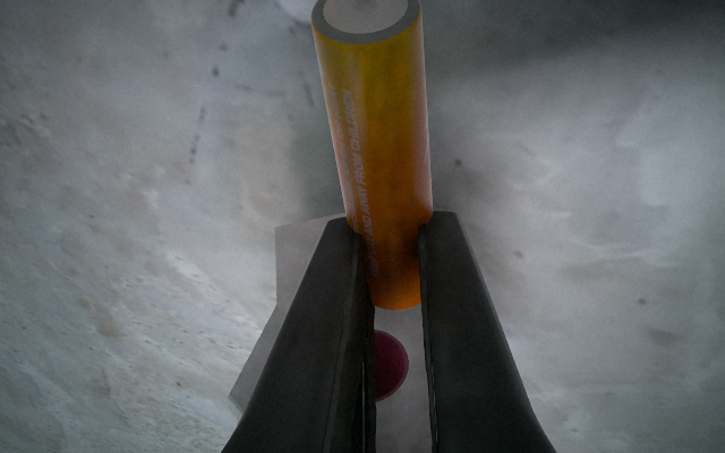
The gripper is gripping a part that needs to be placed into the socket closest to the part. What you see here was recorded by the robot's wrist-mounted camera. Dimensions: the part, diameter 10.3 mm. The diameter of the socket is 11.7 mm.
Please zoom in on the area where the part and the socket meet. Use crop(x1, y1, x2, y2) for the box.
crop(130, 33, 550, 453)
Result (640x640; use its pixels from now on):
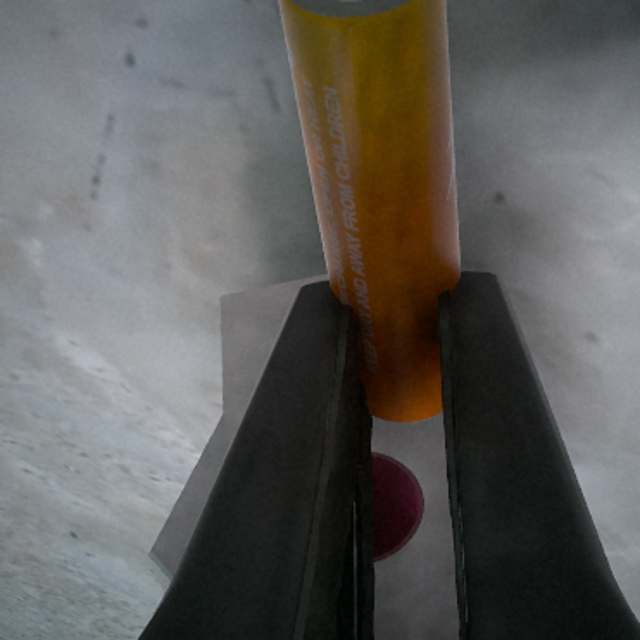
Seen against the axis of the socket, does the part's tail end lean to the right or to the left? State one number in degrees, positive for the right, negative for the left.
0
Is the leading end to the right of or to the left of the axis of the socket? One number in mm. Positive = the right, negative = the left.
6
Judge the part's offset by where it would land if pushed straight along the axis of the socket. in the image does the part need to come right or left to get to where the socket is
left
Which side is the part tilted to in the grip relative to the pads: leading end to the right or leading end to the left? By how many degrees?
left, 1°
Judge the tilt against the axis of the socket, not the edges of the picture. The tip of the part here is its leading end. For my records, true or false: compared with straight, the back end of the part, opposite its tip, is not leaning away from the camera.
True
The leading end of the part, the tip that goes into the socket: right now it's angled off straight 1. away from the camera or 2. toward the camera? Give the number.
1
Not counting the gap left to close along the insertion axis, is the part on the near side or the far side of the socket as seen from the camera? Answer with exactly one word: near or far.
far
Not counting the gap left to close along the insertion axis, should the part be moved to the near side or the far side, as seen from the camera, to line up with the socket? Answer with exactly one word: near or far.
near
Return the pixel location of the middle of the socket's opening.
(355, 506)
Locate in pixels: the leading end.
(407, 384)
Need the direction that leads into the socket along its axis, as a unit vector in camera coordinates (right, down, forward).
[0.11, 0.69, 0.71]
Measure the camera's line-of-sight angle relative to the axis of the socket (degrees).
35°
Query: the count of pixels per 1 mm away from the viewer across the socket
9.0
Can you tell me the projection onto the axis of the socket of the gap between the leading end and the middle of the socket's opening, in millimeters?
12 mm
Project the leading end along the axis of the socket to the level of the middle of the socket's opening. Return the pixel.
(418, 466)
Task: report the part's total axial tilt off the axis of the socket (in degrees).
5°
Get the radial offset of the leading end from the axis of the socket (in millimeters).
7 mm
